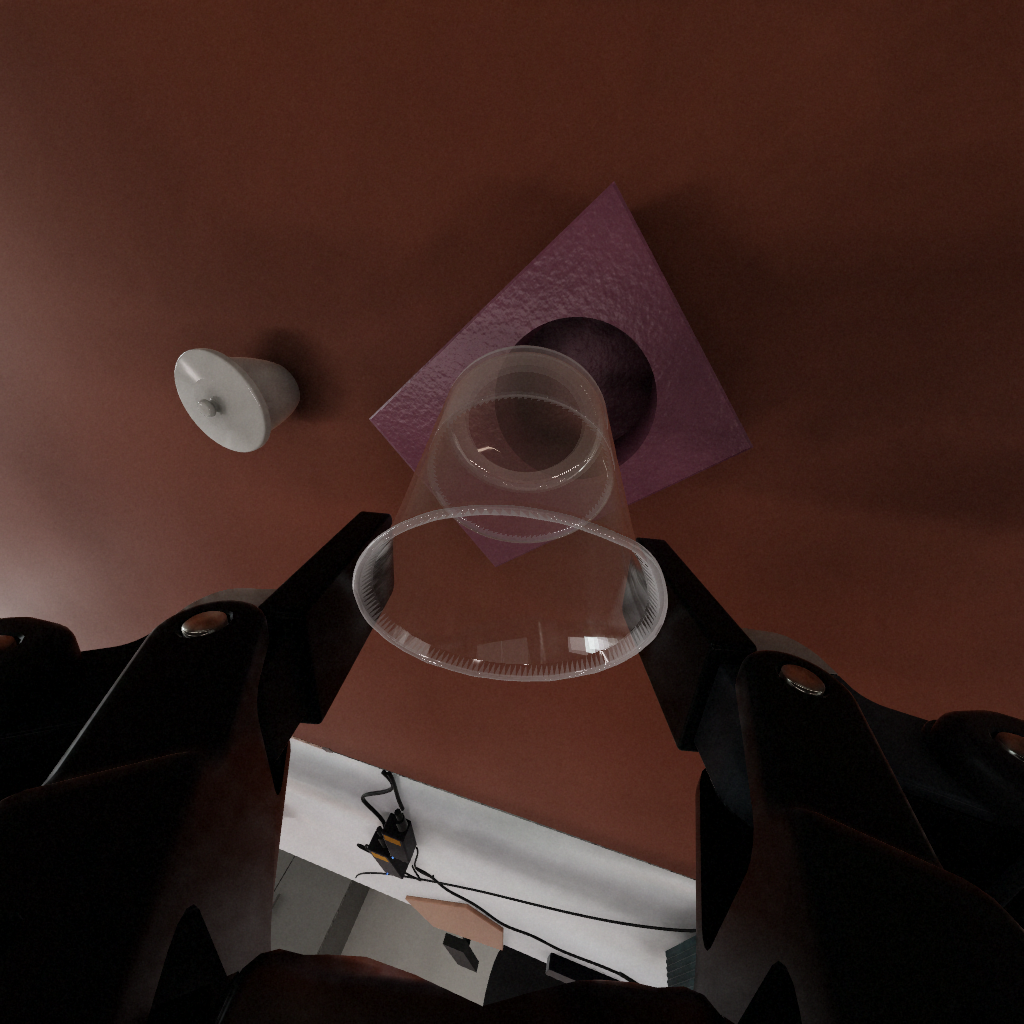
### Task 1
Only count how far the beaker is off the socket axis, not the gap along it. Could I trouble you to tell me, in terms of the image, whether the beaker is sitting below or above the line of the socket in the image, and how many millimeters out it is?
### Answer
Below, 4.5 mm
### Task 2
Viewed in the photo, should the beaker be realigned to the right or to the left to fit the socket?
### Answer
Right
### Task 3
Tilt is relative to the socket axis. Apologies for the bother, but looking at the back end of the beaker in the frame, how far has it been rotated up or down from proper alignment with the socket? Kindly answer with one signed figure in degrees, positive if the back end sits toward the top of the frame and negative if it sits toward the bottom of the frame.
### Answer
-12°
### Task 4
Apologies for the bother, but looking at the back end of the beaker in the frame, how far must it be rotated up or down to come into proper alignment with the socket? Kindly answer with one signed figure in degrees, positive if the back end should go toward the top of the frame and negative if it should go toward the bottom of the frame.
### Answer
+12°
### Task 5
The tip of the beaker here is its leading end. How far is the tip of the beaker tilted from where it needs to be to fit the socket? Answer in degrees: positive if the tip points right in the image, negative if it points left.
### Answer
-11°
